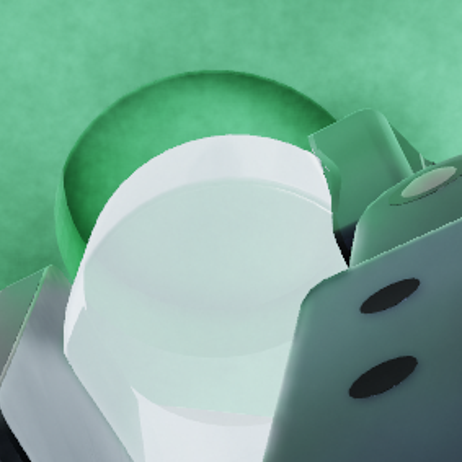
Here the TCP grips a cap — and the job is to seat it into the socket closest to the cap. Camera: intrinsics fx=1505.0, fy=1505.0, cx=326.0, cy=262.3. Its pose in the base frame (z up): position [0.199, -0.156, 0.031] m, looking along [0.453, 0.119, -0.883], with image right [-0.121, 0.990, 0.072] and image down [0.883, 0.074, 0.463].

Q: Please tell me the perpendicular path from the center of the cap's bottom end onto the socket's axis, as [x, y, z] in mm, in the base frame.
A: [0.4, -1.9, 0.0]
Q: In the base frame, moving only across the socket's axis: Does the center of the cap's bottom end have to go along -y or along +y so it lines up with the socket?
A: -y
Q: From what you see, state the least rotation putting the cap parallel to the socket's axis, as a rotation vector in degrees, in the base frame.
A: [-2, 11, 0]
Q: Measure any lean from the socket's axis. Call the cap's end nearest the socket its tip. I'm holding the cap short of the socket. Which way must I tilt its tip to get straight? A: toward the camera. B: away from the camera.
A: A
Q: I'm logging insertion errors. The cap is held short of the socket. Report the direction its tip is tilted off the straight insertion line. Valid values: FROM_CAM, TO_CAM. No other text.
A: FROM_CAM
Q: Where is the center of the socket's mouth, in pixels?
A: (216, 220)
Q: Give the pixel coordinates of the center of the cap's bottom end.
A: (237, 284)
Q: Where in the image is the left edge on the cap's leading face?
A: (83, 288)
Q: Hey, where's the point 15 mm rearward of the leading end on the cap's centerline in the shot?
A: (237, 335)
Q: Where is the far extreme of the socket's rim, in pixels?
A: (220, 357)
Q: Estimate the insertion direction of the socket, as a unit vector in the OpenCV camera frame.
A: [-0.07, -0.46, 0.88]
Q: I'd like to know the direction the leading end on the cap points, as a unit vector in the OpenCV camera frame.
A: [-0.06, -0.28, 0.96]
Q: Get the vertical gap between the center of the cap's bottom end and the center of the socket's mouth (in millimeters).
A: 14.6 mm
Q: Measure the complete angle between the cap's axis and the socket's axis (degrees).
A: 11°
